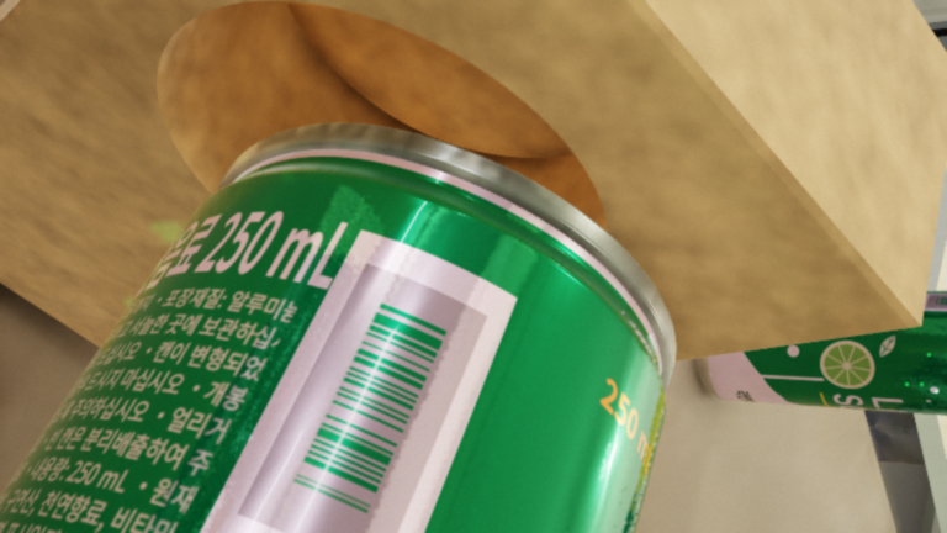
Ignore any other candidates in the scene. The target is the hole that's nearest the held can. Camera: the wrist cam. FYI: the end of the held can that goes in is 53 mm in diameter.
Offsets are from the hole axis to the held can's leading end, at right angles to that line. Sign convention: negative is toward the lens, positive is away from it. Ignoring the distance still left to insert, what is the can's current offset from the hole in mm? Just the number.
-5.5
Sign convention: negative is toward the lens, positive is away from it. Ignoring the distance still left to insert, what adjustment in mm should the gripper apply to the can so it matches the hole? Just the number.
5.5
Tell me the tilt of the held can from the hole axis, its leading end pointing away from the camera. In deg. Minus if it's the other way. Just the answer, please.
1
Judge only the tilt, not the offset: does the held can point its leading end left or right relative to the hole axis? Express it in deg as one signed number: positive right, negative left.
1
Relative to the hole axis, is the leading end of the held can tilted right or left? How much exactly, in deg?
1° right
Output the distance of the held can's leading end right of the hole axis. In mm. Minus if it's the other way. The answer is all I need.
11.5
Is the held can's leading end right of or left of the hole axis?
right
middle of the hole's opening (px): (376, 187)
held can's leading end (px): (442, 290)
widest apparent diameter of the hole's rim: 488 px
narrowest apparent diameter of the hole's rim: 259 px
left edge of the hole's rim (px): (156, 82)
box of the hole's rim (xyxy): [157, 0, 606, 323]
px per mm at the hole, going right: 8.7
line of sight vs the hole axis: 58°
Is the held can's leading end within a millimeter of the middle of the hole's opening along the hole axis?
no
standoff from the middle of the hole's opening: 11.5 mm
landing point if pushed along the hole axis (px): (479, 207)
